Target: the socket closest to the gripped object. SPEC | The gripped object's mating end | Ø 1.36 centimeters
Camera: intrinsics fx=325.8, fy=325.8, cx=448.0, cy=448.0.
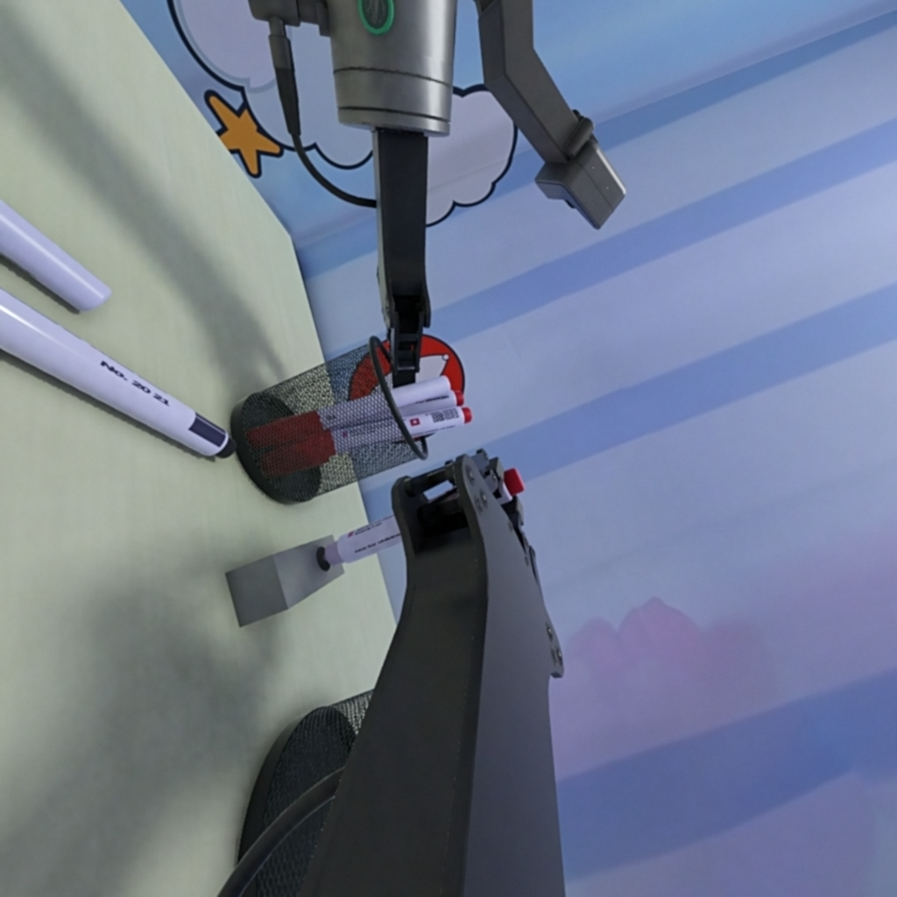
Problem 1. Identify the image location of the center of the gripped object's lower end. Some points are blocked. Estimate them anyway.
(324, 558)
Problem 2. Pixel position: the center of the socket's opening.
(323, 558)
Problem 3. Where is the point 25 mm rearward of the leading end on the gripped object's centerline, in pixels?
(359, 543)
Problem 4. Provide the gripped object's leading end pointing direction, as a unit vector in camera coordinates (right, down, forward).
[-0.89, 0.40, 0.22]
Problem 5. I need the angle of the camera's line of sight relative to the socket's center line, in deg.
61
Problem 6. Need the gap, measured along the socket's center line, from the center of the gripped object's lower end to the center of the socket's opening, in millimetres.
1.4
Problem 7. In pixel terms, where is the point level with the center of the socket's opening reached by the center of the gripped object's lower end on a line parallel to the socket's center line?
(321, 558)
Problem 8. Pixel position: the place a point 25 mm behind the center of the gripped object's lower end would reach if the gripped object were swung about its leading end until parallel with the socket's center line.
(362, 543)
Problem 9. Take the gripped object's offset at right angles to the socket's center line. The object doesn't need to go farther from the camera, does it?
Yes, it does.
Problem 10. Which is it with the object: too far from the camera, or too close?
Too close to the camera, 1.9 mm.
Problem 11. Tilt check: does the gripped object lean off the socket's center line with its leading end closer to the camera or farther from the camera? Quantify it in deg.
9 deg farther
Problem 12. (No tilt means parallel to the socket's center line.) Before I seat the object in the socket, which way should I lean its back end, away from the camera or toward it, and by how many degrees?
Away from the camera, by 9 degrees.
